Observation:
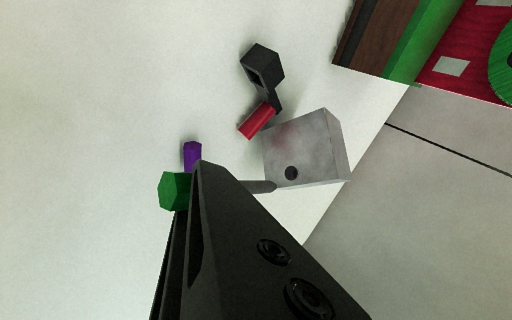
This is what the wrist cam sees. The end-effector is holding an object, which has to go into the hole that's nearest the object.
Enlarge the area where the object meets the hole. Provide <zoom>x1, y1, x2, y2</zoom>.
<zoom>220, 150, 320, 250</zoom>
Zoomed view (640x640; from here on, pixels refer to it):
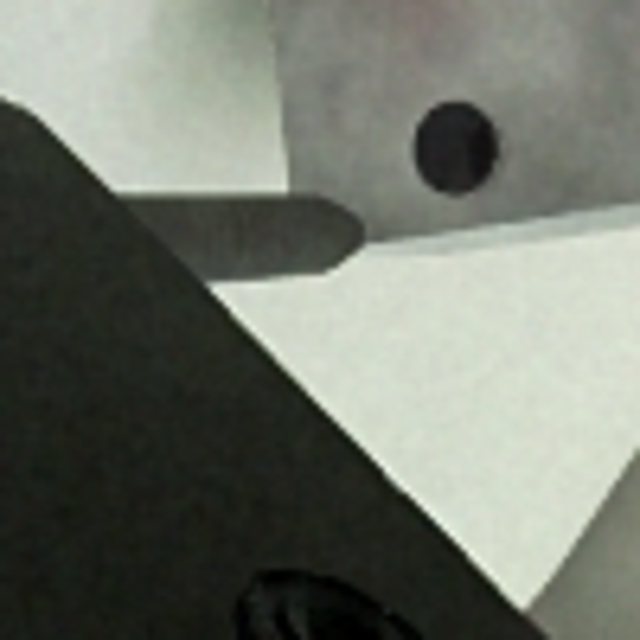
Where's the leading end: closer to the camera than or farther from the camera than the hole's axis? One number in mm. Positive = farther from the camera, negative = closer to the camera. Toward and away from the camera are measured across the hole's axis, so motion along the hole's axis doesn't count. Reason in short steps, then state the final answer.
Leading end at [348, 234], hole at [454, 148]
Gap along the axis ≈ 20.1 mm
Pushed straight in, it lands at [445, 235]
Its miss has a component of 3.7 px farther from the camera
Scale that way ≈ 7.75 px/mm
Offset = 3.7 / 7.75 = 0.5 mm
Final answer: 0.5
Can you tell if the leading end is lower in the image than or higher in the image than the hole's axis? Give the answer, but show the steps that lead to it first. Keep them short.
Leading end at [348, 234], hole at [454, 148]
Gap along the axis ≈ 20.1 mm
Pushed straight in, it lands at [445, 235]
Its miss has a component of 87.8 px down in the image
Scale that way ≈ 8.76 px/mm
Offset = 87.8 / 8.76 = 10.0 mm
Final answer: Lower
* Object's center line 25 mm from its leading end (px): [185, 240]
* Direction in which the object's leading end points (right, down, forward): [0.64, 0.08, 0.77]
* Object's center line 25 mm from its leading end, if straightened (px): [186, 231]
